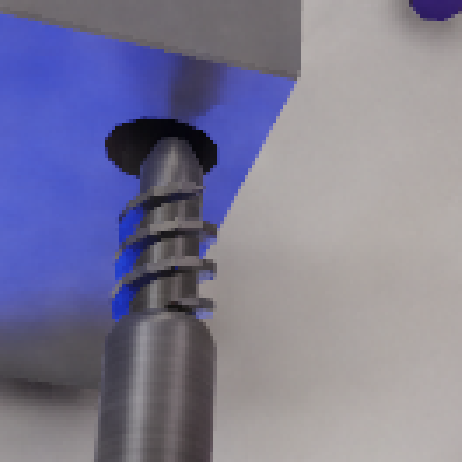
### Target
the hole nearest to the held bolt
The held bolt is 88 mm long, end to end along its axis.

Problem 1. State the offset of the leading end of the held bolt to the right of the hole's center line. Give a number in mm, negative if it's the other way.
1.5
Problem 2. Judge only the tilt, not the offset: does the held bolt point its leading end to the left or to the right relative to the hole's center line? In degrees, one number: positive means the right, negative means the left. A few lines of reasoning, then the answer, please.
Leading end at [174, 145]
30 mm back along its center line: [159, 364]
If it were straight, that would be at [153, 362]
The difference has a component of 6.7 px to the right
At about 8.77 px/mm, that's 6.7 / 8.77 = 0.8 mm
Its back end leans asin(0.8 / 30) = 2° that way, so its leading end points to the left
Final answer: -2
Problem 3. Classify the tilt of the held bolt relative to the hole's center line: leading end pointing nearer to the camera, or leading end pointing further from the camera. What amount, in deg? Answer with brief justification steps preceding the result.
Leading end at [174, 145]
30 mm back along its center line: [159, 364]
If it were straight, that would be at [153, 362]
The difference has a component of 1.8 px further from the camera
At about 3.35 px/mm, that's 1.8 / 3.35 = 0.5 mm
Its back end leans asin(0.5 / 30) = 1° that way, so its leading end points nearer to the camera
Final answer: 1° nearer
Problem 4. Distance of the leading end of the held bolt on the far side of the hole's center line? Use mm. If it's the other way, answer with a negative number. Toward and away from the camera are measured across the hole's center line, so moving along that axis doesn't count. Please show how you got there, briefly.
Leading end at [174, 145], hole at [161, 151]
Gap along the axis ≈ 3.1 mm
Pushed straight in, it lands at [176, 124]
Its miss has a component of 28.4 px nearer to the camera
Scale that way ≈ 4.43 px/mm
Offset = 28.4 / 4.43 = 6.4 mm
Final answer: -6.4
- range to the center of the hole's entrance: 13.8 cm
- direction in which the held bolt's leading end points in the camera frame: [0.02, -0.91, 0.42]
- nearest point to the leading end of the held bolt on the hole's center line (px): [159, 171]
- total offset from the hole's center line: 6.6 mm
